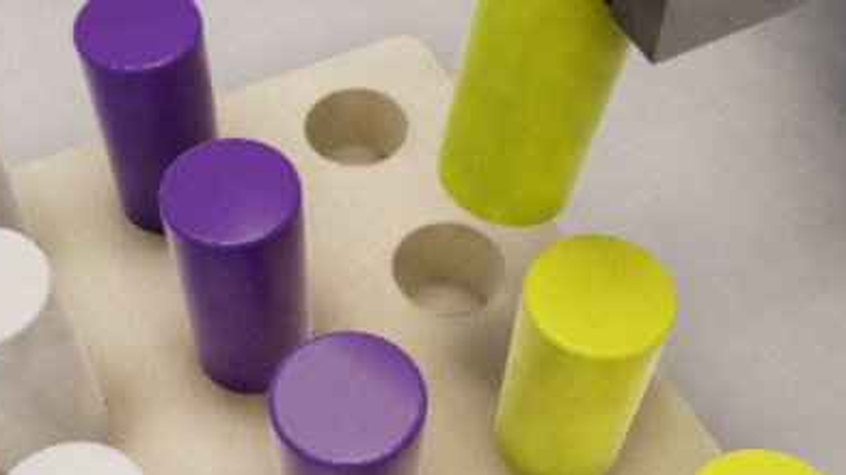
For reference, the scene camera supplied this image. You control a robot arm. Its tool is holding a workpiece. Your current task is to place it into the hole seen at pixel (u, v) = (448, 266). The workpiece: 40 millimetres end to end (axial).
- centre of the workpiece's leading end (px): (505, 176)
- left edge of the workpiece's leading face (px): (435, 162)
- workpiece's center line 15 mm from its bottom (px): (541, 59)
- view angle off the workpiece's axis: 46 deg
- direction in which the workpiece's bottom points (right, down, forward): [-0.11, 0.55, 0.83]
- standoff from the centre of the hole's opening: 27.4 mm
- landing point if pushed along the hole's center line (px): (481, 324)
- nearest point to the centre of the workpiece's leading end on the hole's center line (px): (464, 112)

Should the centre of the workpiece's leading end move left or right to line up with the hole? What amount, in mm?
5.0 mm left

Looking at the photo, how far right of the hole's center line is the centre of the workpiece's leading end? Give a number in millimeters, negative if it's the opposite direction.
5.0

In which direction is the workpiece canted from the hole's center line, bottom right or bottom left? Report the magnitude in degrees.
6 deg left

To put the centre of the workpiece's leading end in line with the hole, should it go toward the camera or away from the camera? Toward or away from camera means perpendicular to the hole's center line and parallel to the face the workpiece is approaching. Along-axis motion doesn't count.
away

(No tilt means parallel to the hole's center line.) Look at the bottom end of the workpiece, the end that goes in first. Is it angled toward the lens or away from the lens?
toward
